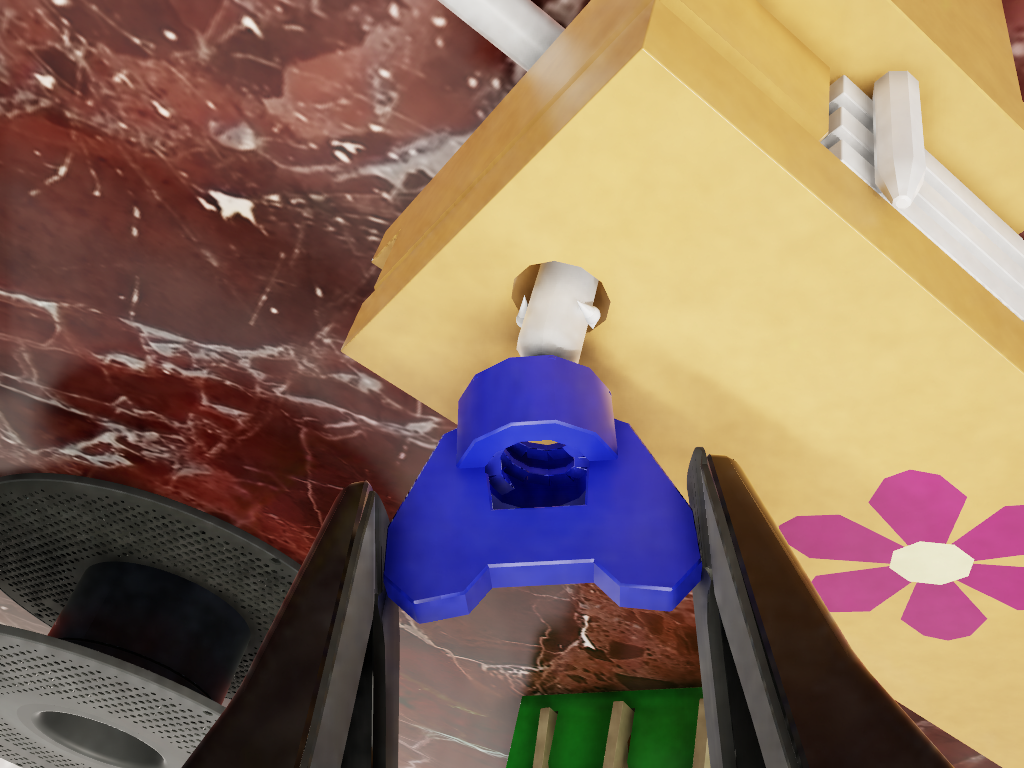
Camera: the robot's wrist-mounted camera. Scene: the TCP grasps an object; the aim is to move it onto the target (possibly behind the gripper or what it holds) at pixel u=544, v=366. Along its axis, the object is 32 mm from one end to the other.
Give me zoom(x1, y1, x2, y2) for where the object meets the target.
zoom(340, 270, 690, 620)
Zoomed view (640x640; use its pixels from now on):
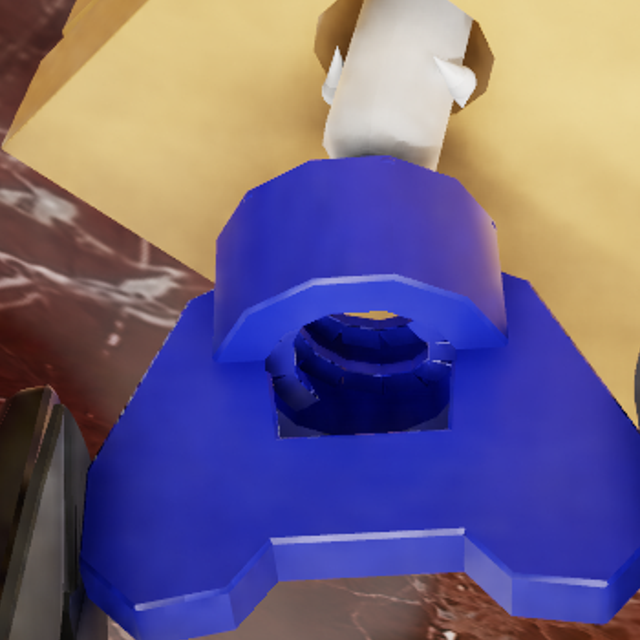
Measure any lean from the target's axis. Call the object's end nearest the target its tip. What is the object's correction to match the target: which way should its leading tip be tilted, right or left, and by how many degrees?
Right, 13 degrees
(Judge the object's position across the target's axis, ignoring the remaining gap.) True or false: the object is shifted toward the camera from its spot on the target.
False
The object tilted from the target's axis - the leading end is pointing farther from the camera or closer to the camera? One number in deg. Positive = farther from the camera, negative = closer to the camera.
5
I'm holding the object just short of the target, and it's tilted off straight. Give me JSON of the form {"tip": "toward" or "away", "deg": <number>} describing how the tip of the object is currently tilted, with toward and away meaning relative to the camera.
{"tip": "away", "deg": 5}
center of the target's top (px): (373, 176)
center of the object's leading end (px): (357, 251)
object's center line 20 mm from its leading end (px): (365, 464)
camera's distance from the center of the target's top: 13.5 cm
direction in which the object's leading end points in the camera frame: [-0.01, -0.72, 0.70]
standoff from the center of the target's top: 4 mm
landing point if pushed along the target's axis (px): (367, 214)
